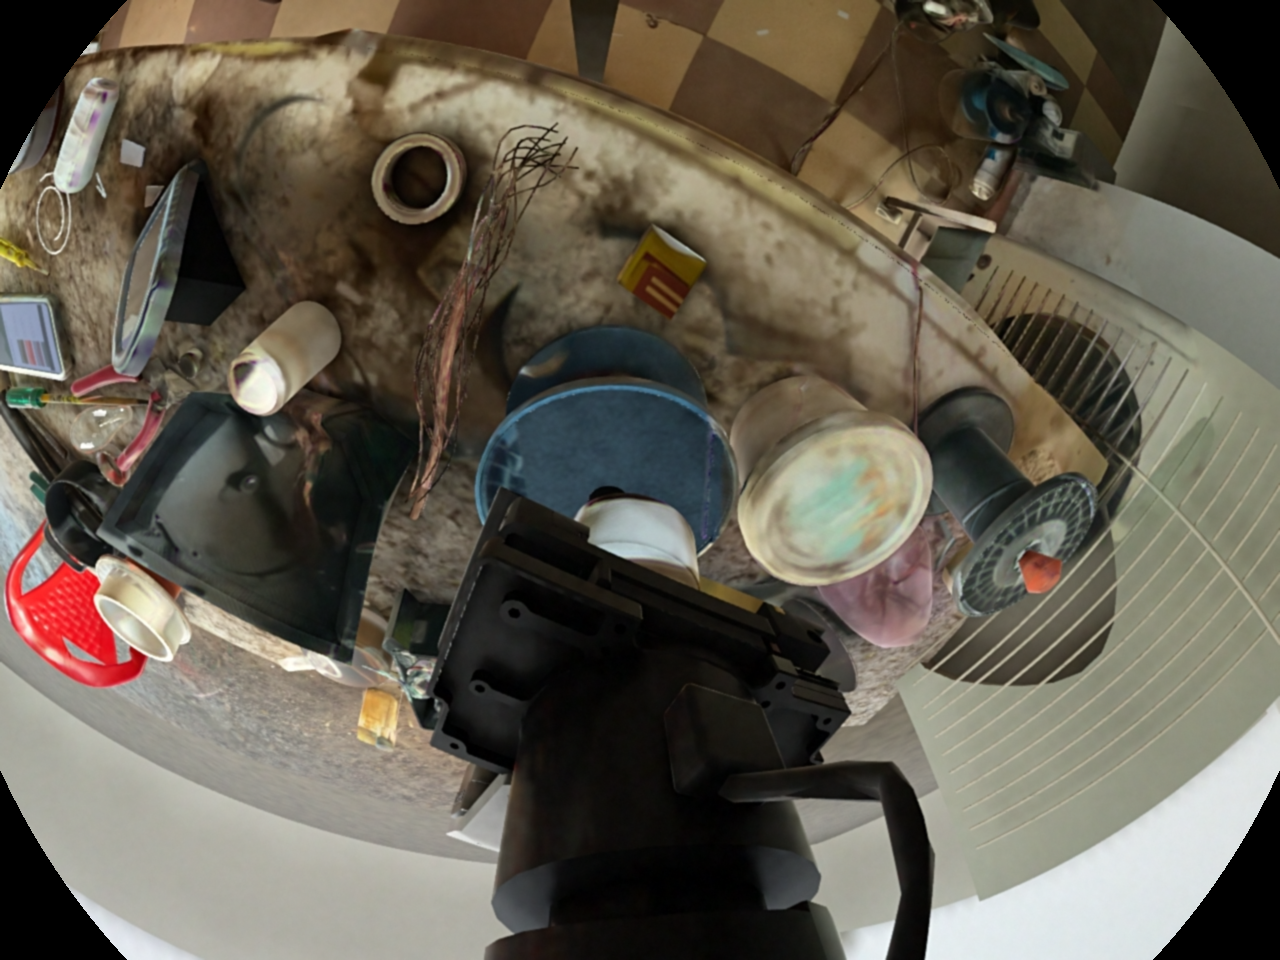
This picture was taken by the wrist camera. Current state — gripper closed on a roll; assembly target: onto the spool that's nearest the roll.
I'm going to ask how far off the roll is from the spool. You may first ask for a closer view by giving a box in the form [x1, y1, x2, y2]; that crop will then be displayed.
[440, 170, 960, 690]
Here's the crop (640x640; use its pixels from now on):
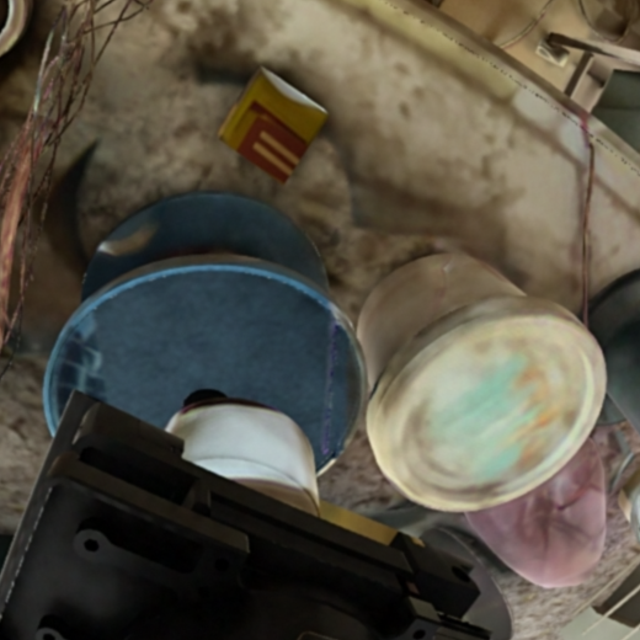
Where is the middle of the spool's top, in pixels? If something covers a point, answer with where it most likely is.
(208, 408)
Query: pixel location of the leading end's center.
(236, 457)
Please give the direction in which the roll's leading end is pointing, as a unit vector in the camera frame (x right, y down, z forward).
[0.13, -0.59, 0.80]
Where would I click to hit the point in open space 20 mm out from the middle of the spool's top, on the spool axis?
(210, 442)
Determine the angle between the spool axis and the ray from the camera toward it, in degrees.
41 degrees
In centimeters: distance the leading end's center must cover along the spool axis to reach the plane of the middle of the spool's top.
3.8 cm
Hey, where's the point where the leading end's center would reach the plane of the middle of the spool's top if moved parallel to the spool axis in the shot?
(228, 387)
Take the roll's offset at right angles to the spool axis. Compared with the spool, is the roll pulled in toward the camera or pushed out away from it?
Pulled in
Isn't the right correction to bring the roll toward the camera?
No
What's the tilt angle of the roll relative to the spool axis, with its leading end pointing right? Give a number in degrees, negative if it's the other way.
13
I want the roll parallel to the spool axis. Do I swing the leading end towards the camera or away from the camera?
towards
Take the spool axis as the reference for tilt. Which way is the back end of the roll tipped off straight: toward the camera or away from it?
The back end is tipped toward the camera.
